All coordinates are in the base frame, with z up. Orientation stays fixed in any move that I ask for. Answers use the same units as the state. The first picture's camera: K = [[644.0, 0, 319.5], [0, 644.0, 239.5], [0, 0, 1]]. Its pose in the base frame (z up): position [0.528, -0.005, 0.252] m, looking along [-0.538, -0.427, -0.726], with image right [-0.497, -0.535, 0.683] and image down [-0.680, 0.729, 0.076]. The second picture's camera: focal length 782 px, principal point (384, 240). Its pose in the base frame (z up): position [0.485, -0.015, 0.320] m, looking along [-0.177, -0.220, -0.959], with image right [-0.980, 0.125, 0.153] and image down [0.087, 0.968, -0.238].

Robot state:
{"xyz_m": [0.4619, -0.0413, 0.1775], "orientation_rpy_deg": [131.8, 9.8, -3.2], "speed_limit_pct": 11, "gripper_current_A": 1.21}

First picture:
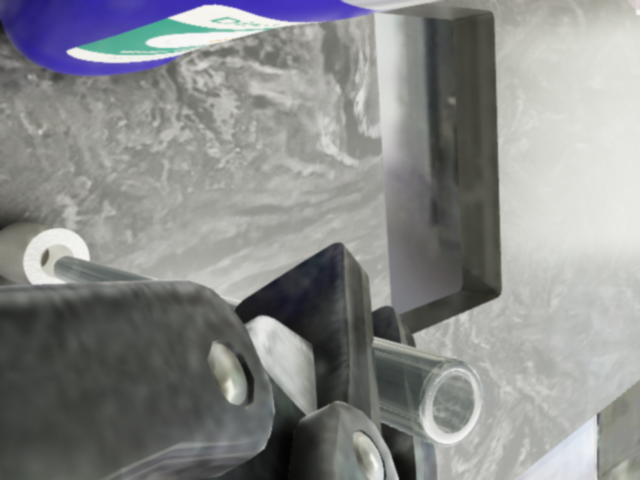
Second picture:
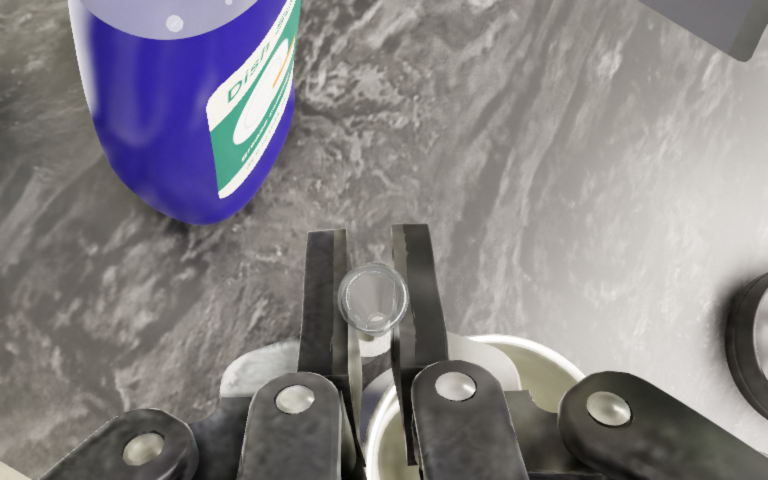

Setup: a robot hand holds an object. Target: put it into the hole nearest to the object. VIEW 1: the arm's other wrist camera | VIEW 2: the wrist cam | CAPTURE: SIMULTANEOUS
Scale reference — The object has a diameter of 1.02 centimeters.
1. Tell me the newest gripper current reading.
1.21 A

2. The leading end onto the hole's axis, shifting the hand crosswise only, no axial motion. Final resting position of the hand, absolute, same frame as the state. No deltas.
[0.4653, -0.0418, 0.1775]

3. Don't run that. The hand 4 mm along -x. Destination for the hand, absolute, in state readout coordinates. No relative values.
[0.4579, -0.0413, 0.1775]
